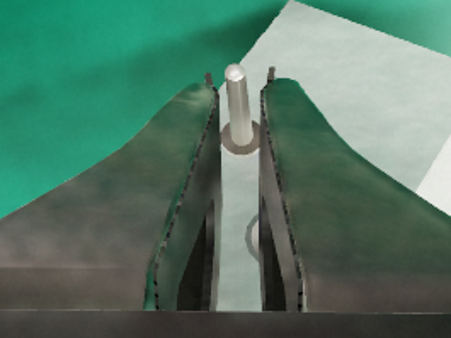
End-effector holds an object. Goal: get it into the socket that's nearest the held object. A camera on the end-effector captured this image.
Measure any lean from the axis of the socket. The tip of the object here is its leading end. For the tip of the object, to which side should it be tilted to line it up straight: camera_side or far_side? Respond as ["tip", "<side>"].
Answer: ["tip", "camera_side"]
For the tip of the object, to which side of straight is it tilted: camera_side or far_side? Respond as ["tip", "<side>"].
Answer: ["tip", "far_side"]
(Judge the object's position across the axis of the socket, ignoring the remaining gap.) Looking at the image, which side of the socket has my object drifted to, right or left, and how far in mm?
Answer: Left, 4.9 mm
